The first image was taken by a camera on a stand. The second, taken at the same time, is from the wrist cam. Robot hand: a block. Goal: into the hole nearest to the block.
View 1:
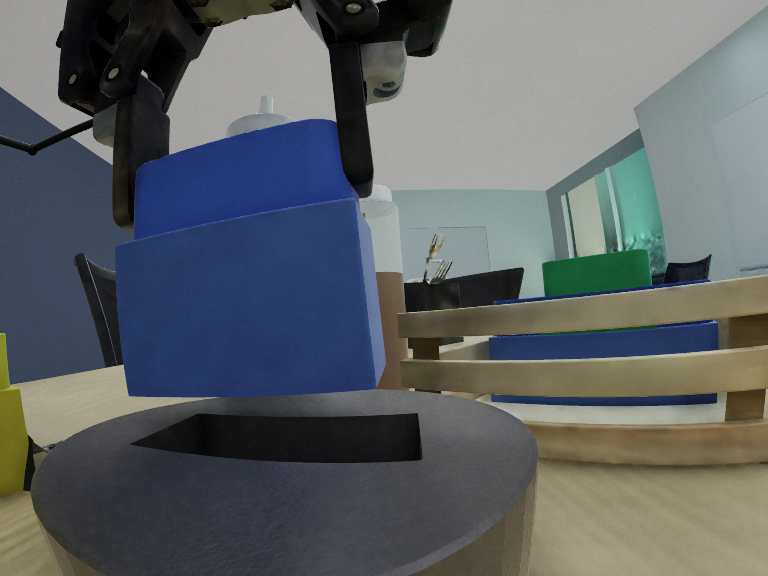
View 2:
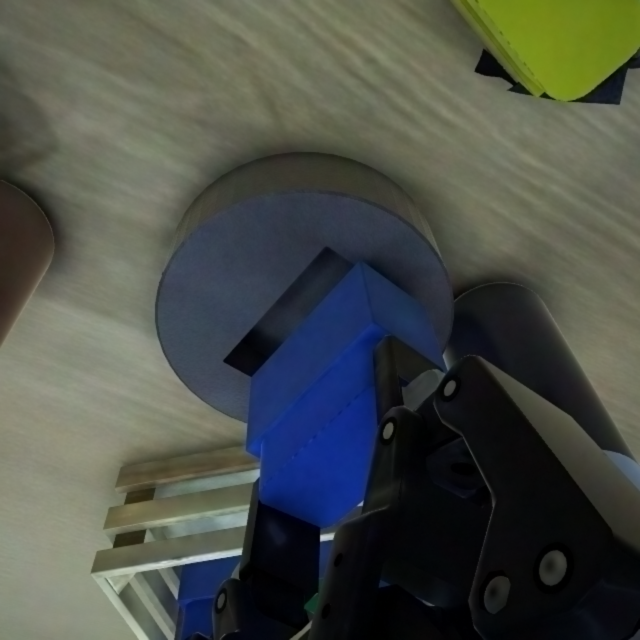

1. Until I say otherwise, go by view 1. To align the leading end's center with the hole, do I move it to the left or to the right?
right
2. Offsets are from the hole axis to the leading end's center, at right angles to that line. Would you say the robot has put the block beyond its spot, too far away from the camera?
Yes
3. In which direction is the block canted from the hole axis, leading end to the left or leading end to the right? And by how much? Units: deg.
right, 3°
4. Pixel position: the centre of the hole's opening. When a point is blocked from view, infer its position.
[279, 434]
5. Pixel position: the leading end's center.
[258, 382]
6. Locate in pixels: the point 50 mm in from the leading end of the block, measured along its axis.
[241, 188]
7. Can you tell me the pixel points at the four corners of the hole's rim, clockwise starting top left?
[128, 444], [198, 413], [418, 413], [423, 460]
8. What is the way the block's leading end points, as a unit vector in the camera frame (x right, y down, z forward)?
[0.11, 0.99, -0.04]
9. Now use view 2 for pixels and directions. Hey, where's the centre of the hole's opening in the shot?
[306, 328]
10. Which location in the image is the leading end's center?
[335, 344]
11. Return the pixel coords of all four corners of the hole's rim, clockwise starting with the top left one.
[326, 245], [395, 293], [289, 397], [222, 361]
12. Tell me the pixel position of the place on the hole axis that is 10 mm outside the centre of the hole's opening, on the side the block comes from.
[306, 344]
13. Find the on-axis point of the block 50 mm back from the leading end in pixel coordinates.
[346, 441]
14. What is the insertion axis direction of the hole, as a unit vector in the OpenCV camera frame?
[-0.04, -0.59, 0.81]
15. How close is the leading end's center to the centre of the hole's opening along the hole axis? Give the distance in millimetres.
11.1 mm
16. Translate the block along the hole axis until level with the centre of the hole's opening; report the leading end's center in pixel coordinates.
[333, 325]
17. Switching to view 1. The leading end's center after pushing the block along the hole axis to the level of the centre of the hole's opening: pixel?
[263, 425]
